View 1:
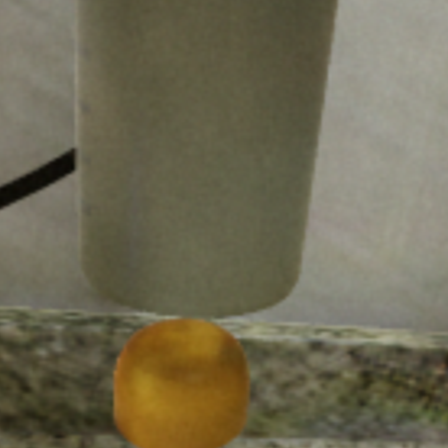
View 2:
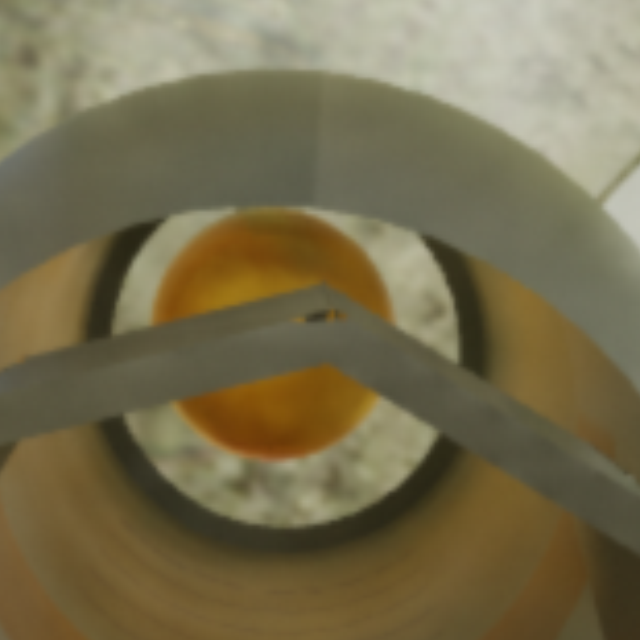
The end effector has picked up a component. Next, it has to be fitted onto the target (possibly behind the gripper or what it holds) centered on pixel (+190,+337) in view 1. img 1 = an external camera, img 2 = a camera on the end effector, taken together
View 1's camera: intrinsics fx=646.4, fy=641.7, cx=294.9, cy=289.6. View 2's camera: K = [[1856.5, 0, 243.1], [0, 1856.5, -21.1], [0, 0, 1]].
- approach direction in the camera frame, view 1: [-0.13, 0.88, 0.46]
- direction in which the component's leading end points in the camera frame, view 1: [-0.12, 0.90, 0.42]
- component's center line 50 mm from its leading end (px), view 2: (282,386)
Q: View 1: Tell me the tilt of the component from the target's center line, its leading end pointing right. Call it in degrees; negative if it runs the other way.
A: 0
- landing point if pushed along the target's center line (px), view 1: (187,337)
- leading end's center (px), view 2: (284,347)
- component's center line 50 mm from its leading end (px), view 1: (205,60)
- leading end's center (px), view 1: (191,273)
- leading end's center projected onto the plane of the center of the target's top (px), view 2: (278,337)
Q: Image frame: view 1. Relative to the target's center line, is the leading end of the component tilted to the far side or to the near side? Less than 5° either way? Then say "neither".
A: neither
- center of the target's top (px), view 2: (277,333)
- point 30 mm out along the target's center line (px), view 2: (289,349)
